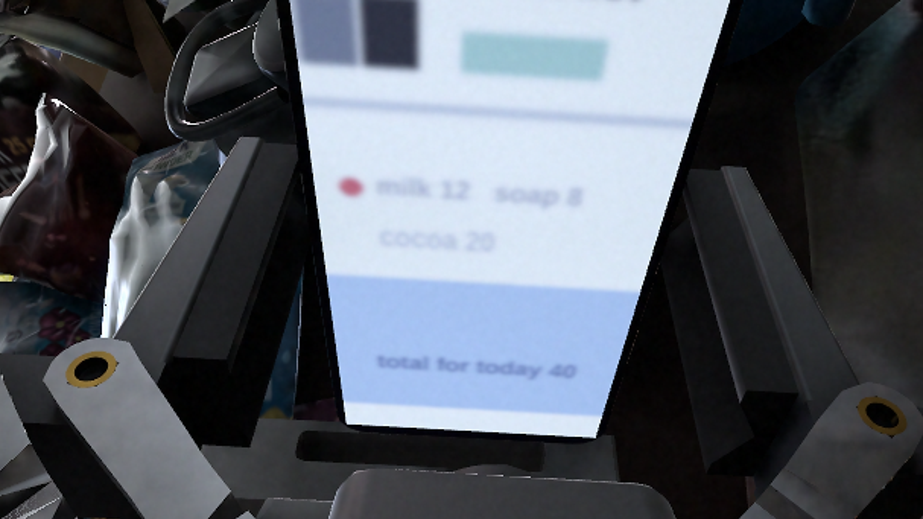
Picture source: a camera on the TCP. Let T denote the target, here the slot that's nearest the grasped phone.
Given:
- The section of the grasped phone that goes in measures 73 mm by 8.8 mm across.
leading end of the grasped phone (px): [470, 428]
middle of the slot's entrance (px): [422, 451]
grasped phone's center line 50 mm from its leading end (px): [480, 310]
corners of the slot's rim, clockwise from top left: [300, 430], [546, 442], [547, 472], [293, 460]
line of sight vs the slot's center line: 32 degrees
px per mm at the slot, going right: 3.4
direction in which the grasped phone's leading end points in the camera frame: [-0.05, 0.69, 0.72]
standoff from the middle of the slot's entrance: 18 mm

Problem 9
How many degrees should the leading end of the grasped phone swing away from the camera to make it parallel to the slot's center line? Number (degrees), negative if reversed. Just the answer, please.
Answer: -2

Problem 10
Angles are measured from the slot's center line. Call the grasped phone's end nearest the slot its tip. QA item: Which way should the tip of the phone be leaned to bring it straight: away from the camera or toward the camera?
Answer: The tip should be leaned 2° toward the camera.

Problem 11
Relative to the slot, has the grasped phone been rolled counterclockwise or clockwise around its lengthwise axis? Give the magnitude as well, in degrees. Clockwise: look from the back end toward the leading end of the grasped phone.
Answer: 0 degrees

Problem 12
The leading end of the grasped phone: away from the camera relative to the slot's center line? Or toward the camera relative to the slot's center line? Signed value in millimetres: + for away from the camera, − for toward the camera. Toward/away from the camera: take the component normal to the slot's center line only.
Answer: -4

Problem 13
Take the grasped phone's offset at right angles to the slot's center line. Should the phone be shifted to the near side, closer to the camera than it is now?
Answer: No
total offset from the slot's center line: 14 mm
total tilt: 2 degrees
